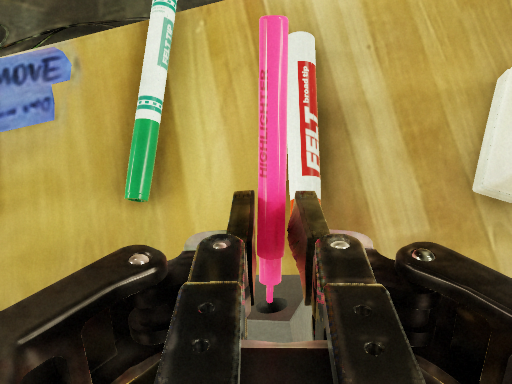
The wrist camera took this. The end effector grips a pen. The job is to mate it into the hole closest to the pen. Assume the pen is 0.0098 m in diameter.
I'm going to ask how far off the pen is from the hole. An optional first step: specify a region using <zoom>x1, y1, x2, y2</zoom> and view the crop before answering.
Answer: <zoom>190, 200, 340, 350</zoom>
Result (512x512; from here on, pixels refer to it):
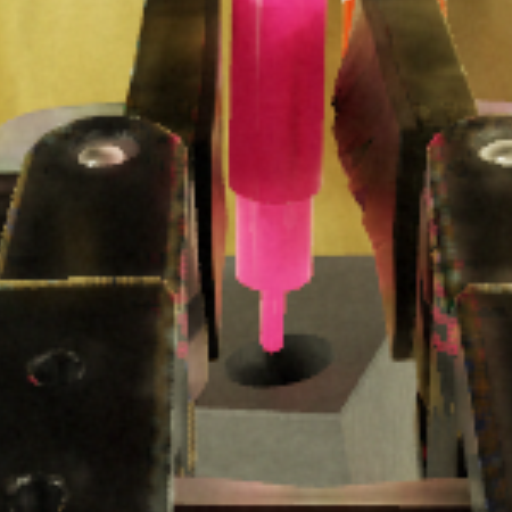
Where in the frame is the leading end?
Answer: (272, 350)
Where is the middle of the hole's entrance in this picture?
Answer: (279, 359)
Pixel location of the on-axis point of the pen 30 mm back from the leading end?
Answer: (275, 93)
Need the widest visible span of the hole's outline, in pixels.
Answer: 114 px
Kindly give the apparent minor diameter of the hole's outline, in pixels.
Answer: 51 px
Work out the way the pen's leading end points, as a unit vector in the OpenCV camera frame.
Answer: [0.00, 0.95, 0.30]
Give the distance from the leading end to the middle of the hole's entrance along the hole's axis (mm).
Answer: 2.3 mm
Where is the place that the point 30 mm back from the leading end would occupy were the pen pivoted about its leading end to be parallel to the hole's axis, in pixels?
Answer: (224, 86)
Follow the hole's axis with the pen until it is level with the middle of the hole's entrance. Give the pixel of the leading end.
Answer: (275, 370)
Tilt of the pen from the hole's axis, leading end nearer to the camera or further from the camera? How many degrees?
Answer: further, 8 degrees
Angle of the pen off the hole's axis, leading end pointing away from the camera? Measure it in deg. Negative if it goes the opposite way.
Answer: +8
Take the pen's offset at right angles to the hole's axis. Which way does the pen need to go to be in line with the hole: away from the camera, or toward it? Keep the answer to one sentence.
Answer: It needs to go away from the camera.
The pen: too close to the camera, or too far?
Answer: Too close
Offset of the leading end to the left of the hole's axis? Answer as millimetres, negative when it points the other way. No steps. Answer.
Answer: +0.6
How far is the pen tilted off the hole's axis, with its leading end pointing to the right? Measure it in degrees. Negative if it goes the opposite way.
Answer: -10
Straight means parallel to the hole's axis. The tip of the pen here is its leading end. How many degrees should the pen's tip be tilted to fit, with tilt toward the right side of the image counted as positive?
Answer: 10°
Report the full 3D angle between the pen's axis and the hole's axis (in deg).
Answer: 13 degrees
